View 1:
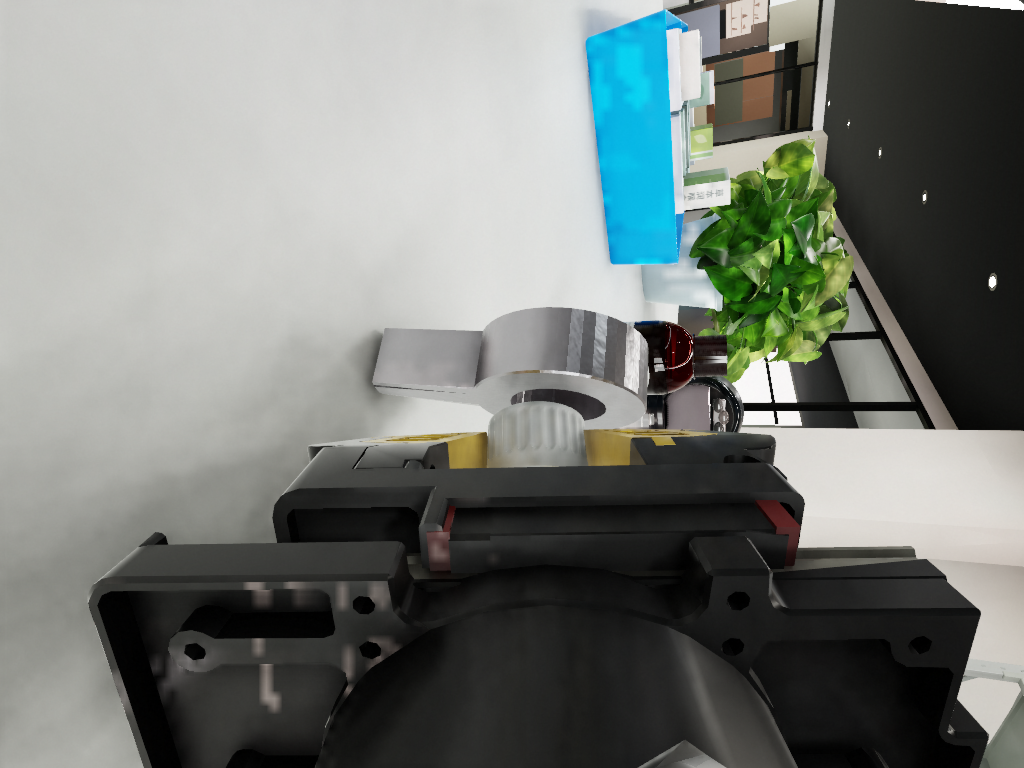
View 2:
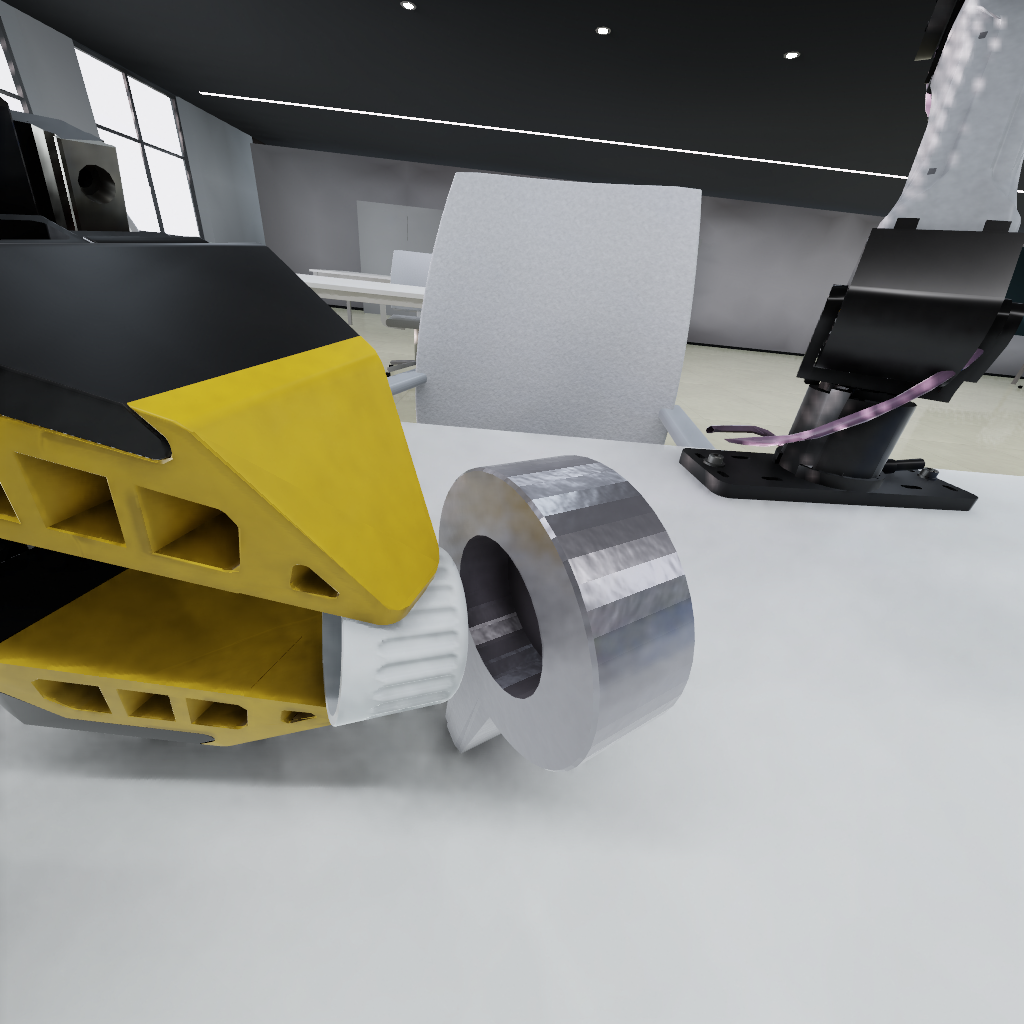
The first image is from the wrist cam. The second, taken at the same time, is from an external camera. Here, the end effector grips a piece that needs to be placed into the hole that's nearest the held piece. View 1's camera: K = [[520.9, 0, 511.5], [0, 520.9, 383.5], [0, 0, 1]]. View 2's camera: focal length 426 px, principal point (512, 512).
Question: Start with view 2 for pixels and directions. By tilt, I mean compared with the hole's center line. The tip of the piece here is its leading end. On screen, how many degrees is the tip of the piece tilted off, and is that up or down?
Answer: 11°, down
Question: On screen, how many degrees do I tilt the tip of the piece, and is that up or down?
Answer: 11°, up
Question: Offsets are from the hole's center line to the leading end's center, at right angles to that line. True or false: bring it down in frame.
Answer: True
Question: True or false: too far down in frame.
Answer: False
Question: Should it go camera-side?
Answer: Yes.
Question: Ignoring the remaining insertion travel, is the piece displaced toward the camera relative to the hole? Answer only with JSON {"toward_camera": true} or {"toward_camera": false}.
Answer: {"toward_camera": false}
